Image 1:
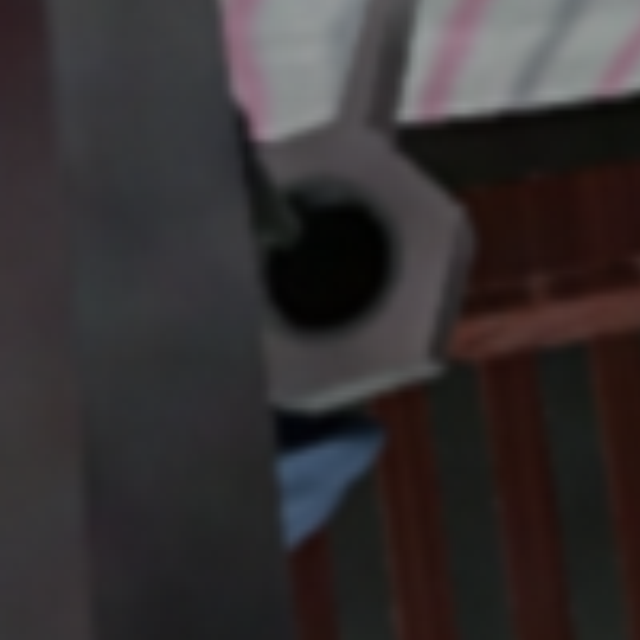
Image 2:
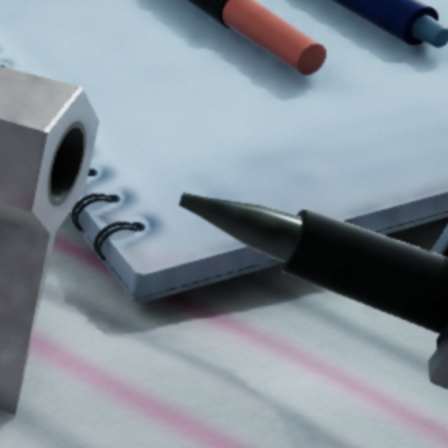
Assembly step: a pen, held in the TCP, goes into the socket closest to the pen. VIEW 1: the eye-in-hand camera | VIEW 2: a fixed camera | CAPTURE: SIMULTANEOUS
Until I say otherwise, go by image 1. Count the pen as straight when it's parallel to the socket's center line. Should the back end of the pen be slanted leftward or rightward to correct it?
It should be slanted rightward.
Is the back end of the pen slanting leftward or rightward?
It slants leftward.
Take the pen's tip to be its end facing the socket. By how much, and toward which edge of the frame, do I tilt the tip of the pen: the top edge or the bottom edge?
12.8° toward the top edge
